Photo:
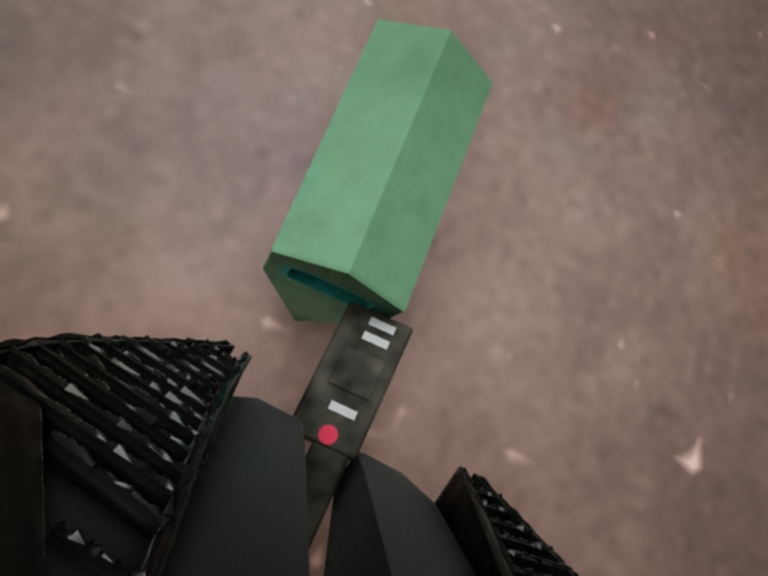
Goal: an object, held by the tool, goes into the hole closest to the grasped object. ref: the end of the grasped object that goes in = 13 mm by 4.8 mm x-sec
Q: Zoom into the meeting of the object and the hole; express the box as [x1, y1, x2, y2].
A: [250, 250, 570, 570]
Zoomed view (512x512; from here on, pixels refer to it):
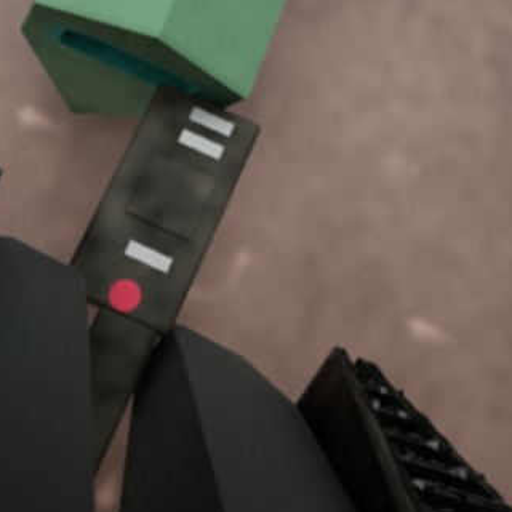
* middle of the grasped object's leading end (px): (210, 107)
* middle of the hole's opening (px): (128, 63)
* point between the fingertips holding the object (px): (110, 335)
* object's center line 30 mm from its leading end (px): (95, 348)
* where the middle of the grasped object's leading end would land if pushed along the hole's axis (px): (212, 102)

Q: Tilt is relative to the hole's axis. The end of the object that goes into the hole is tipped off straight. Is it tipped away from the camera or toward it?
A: away

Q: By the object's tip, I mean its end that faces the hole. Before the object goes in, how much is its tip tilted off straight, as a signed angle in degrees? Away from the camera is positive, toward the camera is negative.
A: +6°

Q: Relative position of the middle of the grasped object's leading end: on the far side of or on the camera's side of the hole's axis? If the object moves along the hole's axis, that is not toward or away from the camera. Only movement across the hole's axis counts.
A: far side

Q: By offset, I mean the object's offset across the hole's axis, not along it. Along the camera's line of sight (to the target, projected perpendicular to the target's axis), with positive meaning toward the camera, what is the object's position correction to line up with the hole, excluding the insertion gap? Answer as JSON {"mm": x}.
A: {"mm": 1.9}

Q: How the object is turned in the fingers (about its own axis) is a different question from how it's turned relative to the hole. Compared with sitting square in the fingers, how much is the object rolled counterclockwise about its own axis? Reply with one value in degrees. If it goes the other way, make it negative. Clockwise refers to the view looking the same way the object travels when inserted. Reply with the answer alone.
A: 15

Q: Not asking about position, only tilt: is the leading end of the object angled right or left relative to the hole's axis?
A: right

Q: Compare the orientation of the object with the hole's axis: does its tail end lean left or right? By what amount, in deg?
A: left, 4°

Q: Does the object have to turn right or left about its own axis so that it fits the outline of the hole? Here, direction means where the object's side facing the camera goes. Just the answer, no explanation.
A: right

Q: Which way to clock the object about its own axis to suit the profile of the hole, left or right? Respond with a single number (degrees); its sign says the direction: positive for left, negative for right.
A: -14
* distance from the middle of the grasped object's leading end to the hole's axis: 10.8 mm
